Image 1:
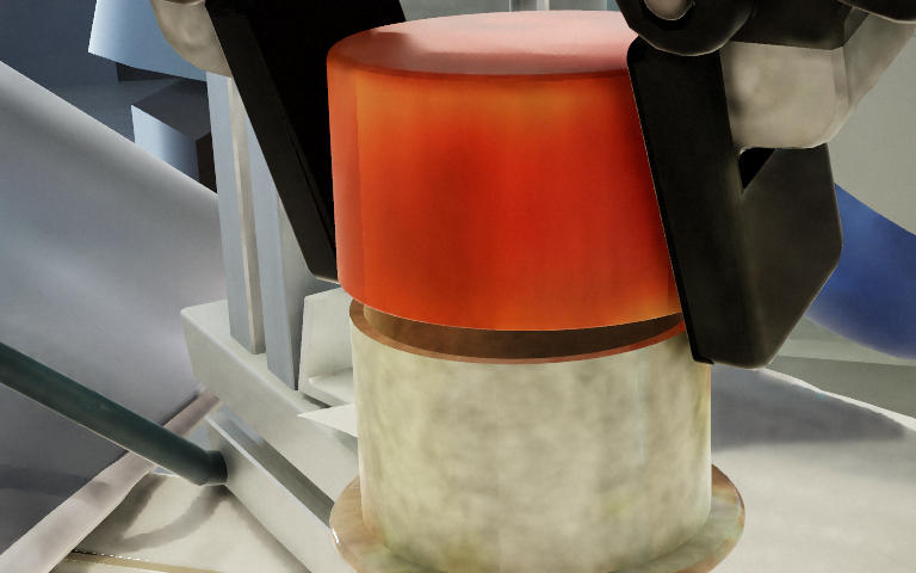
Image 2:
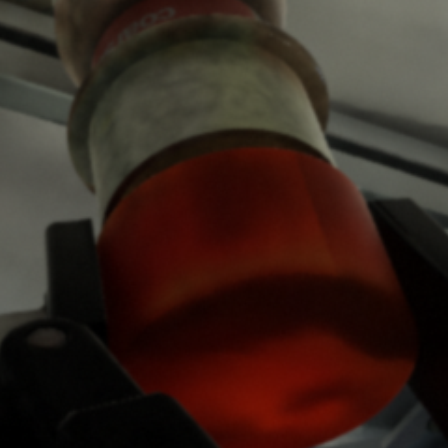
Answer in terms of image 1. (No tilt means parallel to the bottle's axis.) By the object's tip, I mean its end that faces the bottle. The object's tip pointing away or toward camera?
toward
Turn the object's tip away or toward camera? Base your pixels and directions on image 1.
away
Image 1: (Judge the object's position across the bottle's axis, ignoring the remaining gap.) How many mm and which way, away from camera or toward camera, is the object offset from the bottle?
3.3 mm away from the camera.
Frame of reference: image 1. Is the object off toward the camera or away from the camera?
away from the camera
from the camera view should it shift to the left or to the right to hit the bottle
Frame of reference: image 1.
to the left
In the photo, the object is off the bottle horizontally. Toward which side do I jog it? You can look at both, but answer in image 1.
The left side
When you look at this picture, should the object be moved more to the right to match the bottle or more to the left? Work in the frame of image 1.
left
